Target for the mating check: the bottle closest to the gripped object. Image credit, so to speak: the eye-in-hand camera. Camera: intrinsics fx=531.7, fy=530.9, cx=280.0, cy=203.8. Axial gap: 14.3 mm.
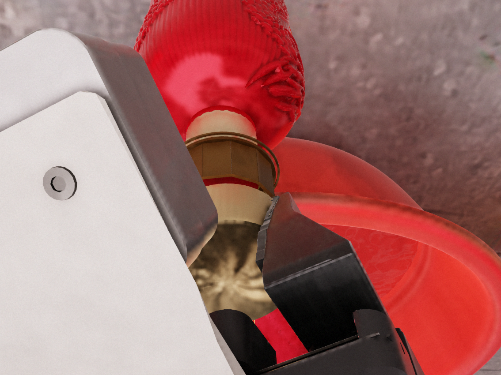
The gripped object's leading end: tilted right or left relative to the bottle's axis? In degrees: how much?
0°
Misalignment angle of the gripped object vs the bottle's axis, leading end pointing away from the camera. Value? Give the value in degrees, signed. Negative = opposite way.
14
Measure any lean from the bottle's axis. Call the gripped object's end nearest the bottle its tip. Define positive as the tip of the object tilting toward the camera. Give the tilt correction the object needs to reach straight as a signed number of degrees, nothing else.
14
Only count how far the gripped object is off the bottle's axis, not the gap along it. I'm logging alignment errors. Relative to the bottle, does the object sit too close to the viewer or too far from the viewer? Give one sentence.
It sits too close to the viewer.
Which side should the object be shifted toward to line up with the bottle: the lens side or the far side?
the far side
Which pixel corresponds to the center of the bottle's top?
x=224, y=211
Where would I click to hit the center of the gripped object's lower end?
x=226, y=236
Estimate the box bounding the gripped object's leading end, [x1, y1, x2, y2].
[161, 182, 289, 282]
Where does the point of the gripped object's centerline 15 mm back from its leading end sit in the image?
x=227, y=262
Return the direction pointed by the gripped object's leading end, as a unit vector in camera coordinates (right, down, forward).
[-0.10, -0.58, 0.81]
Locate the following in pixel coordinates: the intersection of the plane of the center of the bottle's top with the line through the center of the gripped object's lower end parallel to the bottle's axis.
x=226, y=207
